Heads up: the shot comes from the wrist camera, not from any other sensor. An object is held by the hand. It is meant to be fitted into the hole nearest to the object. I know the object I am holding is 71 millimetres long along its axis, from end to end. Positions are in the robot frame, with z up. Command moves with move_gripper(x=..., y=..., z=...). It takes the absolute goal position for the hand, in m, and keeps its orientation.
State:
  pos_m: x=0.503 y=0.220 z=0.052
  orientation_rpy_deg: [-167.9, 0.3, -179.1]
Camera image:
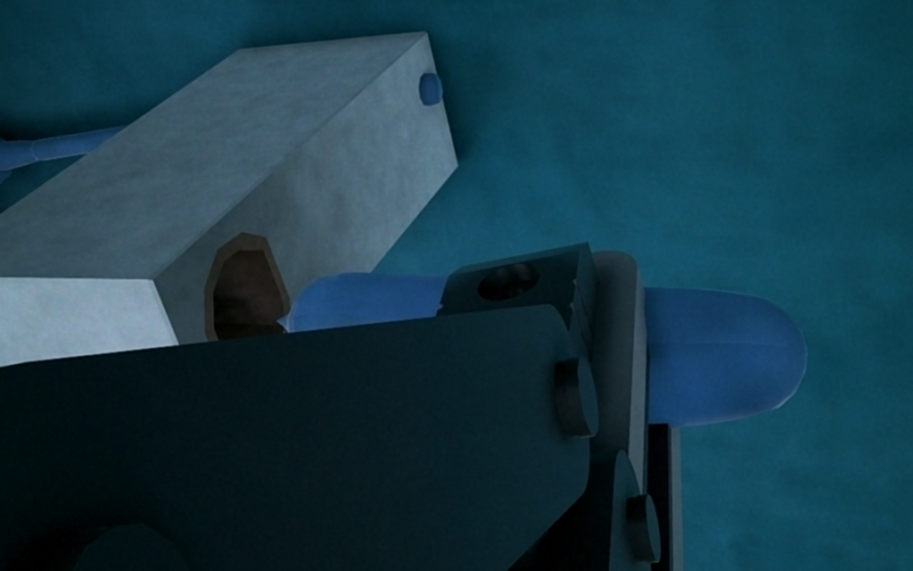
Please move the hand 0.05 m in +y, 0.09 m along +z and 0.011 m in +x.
move_gripper(x=0.514, y=0.270, z=0.142)
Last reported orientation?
[-167.9, 0.3, -179.1]
